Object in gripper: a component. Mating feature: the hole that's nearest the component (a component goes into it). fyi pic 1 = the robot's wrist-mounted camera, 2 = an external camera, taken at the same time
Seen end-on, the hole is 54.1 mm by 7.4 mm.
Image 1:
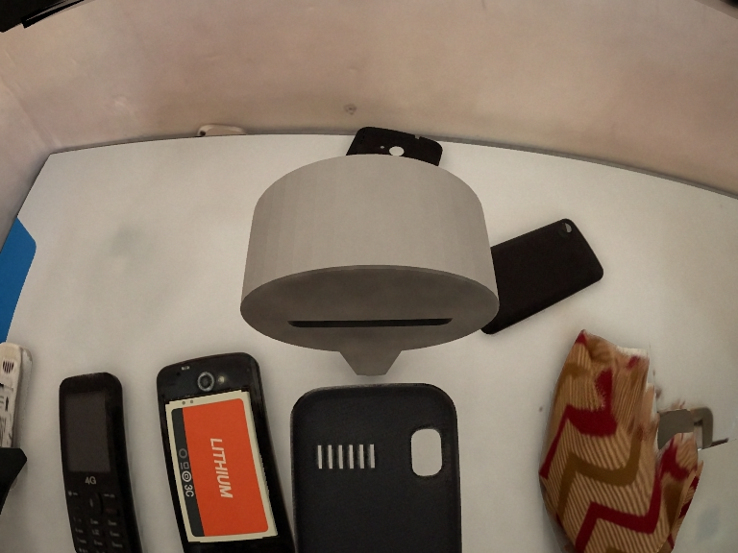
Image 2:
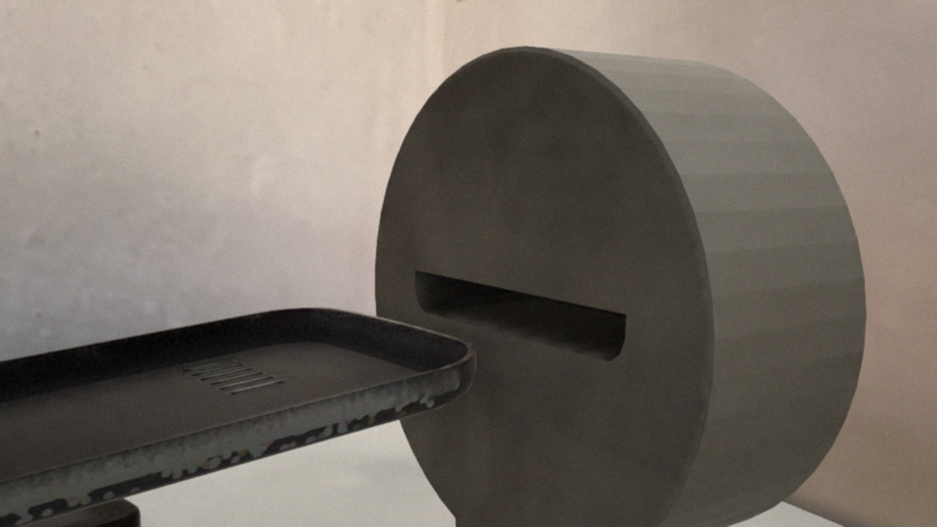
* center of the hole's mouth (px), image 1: (369, 323)
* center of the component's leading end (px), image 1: (372, 384)
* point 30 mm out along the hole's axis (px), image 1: (371, 414)
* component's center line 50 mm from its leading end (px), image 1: (377, 533)
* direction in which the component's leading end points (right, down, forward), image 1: [-0.04, -0.94, 0.34]
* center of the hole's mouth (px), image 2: (505, 311)
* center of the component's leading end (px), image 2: (403, 338)
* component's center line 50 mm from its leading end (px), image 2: (57, 419)
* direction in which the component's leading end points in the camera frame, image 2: [0.79, -0.15, 0.59]
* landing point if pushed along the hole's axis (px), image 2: (506, 325)
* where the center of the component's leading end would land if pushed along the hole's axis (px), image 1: (371, 325)

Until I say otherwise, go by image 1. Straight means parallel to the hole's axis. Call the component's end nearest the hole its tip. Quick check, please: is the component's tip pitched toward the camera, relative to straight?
Yes

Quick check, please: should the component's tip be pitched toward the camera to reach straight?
No

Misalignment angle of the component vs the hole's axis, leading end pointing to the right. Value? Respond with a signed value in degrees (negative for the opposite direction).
-1

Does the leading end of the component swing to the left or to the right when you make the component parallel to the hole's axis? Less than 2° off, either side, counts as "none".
none

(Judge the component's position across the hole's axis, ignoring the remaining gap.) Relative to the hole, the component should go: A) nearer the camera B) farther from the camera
A

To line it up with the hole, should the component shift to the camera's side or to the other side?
the camera's side

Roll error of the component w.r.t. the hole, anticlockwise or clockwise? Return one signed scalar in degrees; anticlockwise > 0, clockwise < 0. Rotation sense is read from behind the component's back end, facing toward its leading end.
1

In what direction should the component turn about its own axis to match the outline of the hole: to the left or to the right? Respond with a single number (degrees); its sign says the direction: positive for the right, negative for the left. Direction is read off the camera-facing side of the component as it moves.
1

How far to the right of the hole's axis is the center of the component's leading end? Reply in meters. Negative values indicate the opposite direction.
0.000
